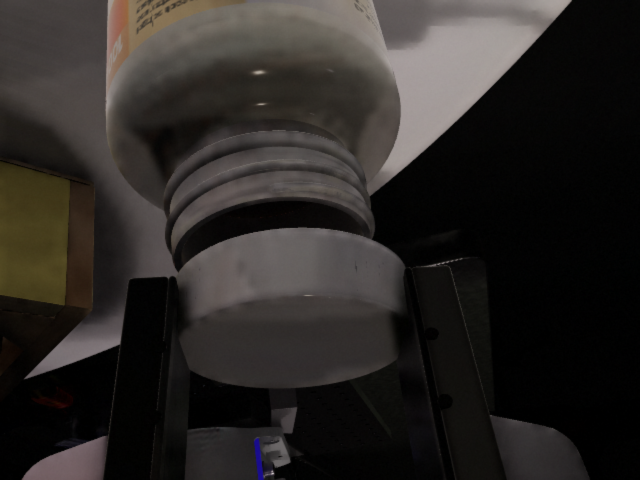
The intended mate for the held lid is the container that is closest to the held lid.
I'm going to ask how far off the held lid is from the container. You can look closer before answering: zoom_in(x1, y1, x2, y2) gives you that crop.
zoom_in(110, 60, 500, 450)
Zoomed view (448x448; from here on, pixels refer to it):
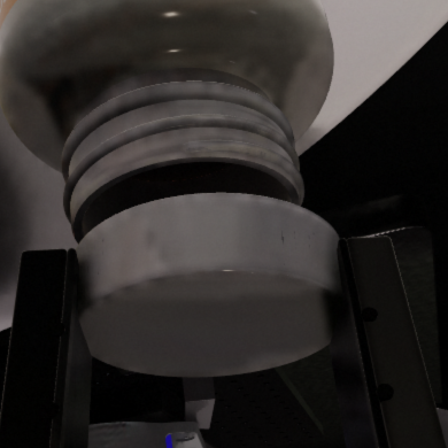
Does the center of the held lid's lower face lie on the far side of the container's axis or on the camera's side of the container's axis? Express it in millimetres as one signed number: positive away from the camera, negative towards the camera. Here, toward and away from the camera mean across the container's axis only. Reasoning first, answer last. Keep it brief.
Leading end at (208, 262), container at (188, 221)
Gap along the axis ≈ 6.1 mm
Pushed straight on, it lands at (203, 227)
Its miss has a component of 7.8 px away from the camera
Scale that way ≈ 3.24 px/mm
Offset = 7.8 / 3.24 = 2.4 mm
Final answer: 2.4
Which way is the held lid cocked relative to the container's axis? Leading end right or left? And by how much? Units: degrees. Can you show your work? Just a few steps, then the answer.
Leading end at (208, 262)
10 mm back along its center line: (212, 324)
If it were straight, that would be at (218, 323)
The difference has a component of 5.7 px left
At about 6.95 px/mm, that's 5.7 / 6.95 = 0.8 mm
Its tail end leans asin(0.8 / 10) = 5° that way, so its leading end points right
Final answer: 5° right
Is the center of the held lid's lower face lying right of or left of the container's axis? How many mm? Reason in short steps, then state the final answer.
Leading end at (208, 262), container at (188, 221)
Gap along the axis ≈ 6.1 mm
Pushed straight on, it lands at (203, 227)
Its miss has a component of 13.9 px right
Scale that way ≈ 6.55 px/mm
Offset = 13.9 / 6.55 = 2.1 mm
Final answer: 2.1 mm right
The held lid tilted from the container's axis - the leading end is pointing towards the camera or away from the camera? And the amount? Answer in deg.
0°
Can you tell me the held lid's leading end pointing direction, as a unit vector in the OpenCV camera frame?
[-0.07, -0.86, 0.51]
